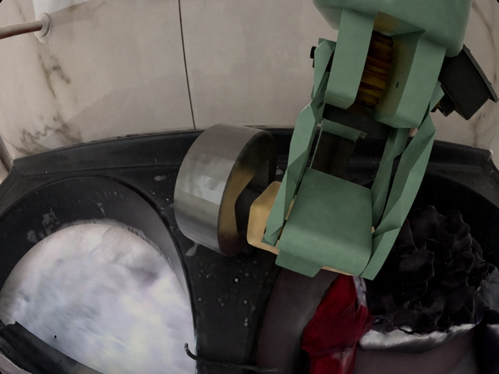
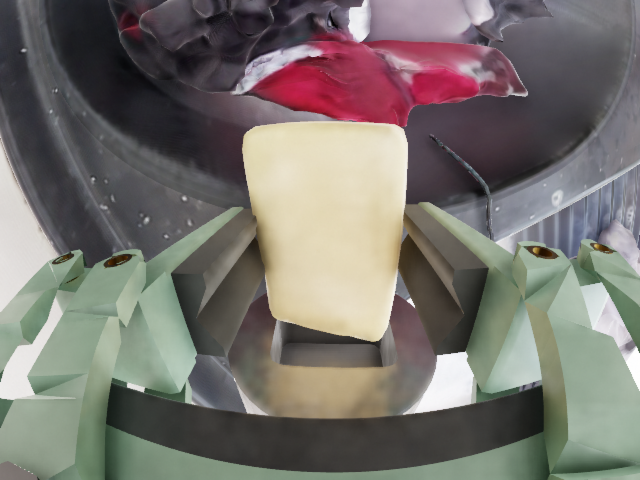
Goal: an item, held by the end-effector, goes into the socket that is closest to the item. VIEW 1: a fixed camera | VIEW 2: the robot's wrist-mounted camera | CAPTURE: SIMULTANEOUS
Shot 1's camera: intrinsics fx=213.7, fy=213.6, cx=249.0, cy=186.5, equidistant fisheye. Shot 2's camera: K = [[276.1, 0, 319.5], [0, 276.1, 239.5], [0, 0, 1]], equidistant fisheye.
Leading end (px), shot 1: [259, 208]

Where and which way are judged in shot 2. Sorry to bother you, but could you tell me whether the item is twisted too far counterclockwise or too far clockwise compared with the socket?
Clockwise

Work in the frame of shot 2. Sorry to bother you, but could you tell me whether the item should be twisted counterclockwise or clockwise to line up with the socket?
Counterclockwise

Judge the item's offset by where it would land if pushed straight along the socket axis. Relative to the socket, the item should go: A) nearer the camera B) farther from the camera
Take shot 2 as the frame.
A

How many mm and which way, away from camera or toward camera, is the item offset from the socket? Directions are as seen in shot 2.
9.9 mm away from the camera.

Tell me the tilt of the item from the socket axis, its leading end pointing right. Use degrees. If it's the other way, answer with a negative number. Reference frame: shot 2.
3.0
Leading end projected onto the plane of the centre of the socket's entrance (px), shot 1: [254, 206]
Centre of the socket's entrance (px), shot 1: [254, 195]
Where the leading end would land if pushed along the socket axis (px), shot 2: [333, 318]
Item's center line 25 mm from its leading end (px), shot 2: [333, 259]
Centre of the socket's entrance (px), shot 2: [333, 335]

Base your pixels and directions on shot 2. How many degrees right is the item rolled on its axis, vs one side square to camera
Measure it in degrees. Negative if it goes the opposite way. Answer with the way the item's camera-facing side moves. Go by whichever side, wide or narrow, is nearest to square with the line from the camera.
-18.1
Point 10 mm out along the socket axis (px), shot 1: [268, 200]
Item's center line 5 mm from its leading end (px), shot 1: [266, 210]

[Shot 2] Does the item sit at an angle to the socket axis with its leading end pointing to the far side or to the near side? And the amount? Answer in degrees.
0.1° to the near side
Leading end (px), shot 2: [334, 311]
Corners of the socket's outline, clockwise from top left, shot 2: [279, 307], [386, 309], [400, 366], [267, 364]

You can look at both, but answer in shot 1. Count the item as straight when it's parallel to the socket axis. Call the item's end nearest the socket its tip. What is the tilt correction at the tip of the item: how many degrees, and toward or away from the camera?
2.2° away from the camera

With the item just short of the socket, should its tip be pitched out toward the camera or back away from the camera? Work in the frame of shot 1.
Back away from the camera
